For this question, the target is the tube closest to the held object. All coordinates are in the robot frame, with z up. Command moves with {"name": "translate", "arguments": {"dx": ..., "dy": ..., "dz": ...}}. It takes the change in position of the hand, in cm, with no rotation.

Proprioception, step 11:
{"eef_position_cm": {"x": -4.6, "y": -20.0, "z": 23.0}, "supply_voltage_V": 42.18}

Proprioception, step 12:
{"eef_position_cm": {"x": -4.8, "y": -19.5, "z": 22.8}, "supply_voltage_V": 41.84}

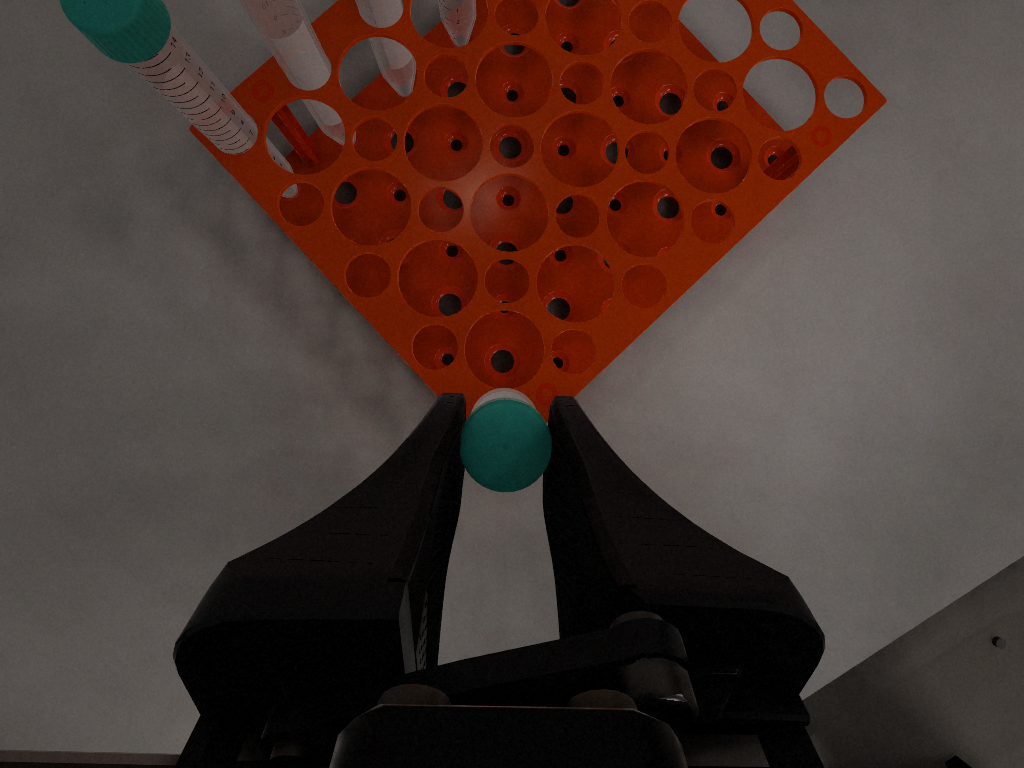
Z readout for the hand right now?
22.8 cm
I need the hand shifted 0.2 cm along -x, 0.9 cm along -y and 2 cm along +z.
{"name": "translate", "arguments": {"dx": -0.2, "dy": -0.9, "dz": 2.0}}
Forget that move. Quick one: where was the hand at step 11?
{"x": -4.6, "y": -20.0, "z": 23.0}
